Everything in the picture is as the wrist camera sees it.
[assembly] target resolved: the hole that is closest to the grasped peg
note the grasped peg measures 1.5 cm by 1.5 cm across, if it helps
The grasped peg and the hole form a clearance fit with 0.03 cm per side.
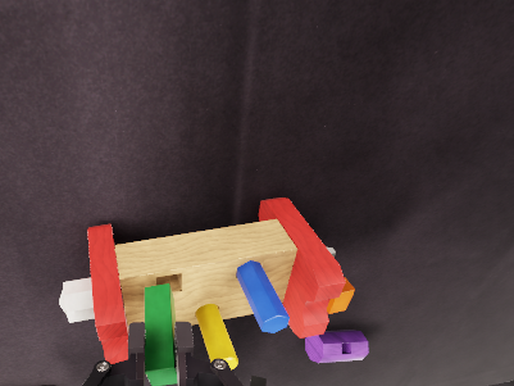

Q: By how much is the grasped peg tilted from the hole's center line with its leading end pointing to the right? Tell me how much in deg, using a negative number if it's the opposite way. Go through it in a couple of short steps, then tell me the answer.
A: Leading end at (159, 292)
50 mm back along its center line: (162, 370)
If it were straight, that would be at (178, 369)
The difference has a component of 15.6 px to the left
At about 2.05 px/mm, that's 15.6 / 2.05 = 7.6 mm
Its tail end leans asin(7.6 / 50) = 9° that way, so its leading end points to the right
Answer: 9
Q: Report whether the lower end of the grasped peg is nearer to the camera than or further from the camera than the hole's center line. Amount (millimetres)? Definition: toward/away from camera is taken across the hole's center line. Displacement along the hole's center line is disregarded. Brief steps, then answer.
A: Leading end at (159, 292), hole at (169, 284)
Gap along the axis ≈ 6.4 mm
Pushed straight in, it lands at (157, 284)
Its miss has a component of 2.9 px nearer to the camera
Scale that way ≈ 1.1 px/mm
Offset = 2.9 / 1.1 = 2.6 mm
Answer: 2.6 mm nearer
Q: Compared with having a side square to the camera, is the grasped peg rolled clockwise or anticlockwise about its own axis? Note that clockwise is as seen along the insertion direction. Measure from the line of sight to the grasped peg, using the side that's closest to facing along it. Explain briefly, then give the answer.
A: Across its leading end, its midline runs from (147, 294) to (172, 290)
Square to the camera, that would run from (146, 293) to (172, 292)
So it's rolled about 11° anticlockwise
Answer: anticlockwise
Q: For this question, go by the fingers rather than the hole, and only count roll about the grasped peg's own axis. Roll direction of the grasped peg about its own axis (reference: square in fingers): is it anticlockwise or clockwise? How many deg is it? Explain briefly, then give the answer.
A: Across its leading end, its midline runs from (147, 294) to (172, 290)
Square in the fingers, that would run from (146, 292) to (172, 292)
So it's rolled about 13° anticlockwise
Answer: 13 deg anticlockwise
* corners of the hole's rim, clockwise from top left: (155, 277), (181, 273), (181, 290), (157, 295)
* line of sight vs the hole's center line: 49 deg
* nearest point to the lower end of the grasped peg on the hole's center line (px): (171, 292)
